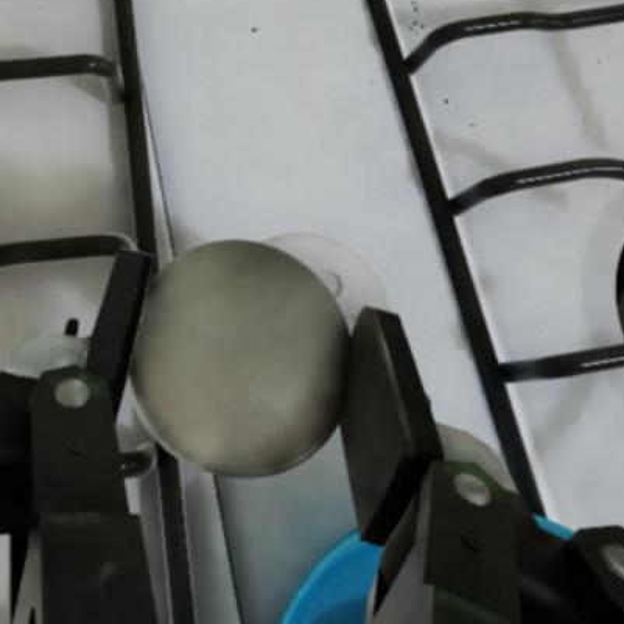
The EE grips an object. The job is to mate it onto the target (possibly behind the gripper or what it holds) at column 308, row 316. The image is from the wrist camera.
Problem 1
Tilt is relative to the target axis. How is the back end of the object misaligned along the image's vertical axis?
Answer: Tilted up
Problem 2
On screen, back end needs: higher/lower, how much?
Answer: Lower, 3°
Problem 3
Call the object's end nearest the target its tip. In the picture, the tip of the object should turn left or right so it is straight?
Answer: right
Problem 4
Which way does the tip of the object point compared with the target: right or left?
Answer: Left
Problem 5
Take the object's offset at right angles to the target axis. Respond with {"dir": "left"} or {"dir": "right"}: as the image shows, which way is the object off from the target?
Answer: {"dir": "left"}
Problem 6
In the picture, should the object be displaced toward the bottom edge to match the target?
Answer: No
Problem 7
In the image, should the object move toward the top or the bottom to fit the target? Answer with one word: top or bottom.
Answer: top
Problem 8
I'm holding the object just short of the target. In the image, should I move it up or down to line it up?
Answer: up
